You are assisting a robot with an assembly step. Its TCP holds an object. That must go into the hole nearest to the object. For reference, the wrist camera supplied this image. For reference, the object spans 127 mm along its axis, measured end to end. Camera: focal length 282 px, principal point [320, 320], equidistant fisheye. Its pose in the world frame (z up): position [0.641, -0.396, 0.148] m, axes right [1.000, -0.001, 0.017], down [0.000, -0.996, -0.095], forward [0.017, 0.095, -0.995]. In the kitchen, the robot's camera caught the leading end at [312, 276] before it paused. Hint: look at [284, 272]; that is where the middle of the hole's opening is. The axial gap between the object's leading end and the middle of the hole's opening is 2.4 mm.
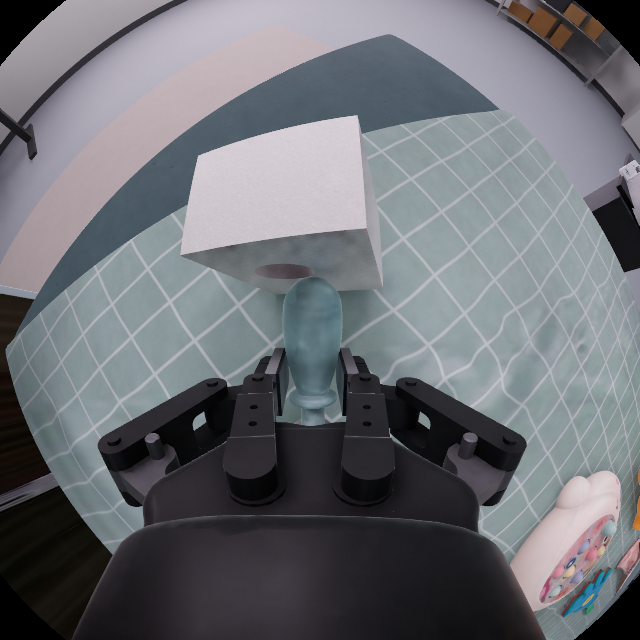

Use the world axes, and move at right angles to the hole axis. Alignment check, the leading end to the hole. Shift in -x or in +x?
-x
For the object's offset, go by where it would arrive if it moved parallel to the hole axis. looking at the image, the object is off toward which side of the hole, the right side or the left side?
the right side
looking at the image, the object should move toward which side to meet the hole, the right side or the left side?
the left side
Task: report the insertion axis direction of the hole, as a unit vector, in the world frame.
[0.00, 1.00, 0.00]
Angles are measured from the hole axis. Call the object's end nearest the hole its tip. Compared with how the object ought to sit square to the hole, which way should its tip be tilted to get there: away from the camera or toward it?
Away from the camera
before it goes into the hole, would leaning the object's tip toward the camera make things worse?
yes
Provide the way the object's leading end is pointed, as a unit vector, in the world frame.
[0.00, 0.99, 0.15]
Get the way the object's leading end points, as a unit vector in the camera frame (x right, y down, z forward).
[0.00, -1.00, -0.06]
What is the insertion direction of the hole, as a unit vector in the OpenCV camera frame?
[0.00, -1.00, 0.09]
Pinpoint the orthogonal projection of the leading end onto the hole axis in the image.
[284, 276]
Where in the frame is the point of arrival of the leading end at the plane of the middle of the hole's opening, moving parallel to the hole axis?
[312, 272]
